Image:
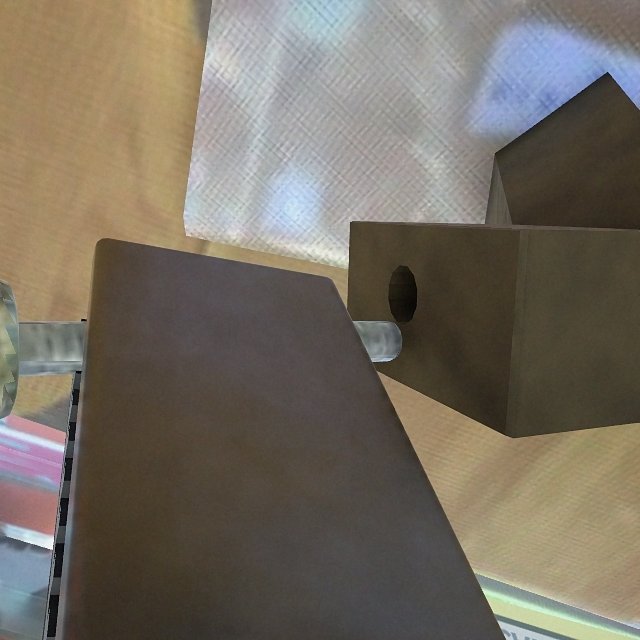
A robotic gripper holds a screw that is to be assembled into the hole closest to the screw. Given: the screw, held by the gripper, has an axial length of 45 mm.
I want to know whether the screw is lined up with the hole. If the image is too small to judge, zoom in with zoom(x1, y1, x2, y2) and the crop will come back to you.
zoom(300, 240, 520, 460)
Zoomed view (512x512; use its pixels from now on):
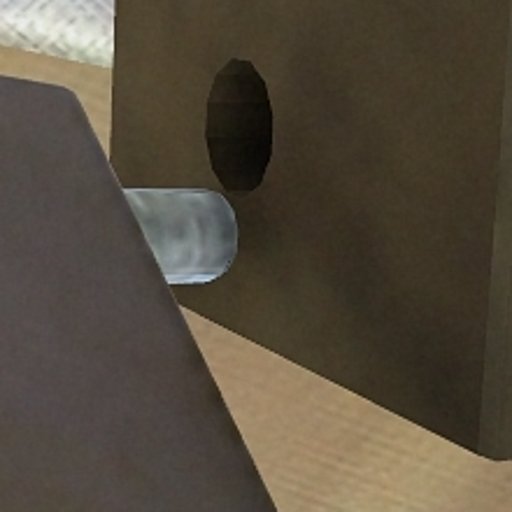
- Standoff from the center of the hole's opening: 1.8 mm
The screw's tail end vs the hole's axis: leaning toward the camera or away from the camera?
Toward
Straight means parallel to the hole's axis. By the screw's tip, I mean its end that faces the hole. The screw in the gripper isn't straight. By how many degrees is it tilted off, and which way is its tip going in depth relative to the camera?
10°, tip away from the camera
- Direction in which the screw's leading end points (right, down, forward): [0.85, 0.00, 0.53]
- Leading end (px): (213, 234)
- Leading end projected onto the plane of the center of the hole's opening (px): (245, 233)
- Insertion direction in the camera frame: [0.93, -0.04, 0.37]
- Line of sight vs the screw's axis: 52 deg
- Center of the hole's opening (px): (237, 127)
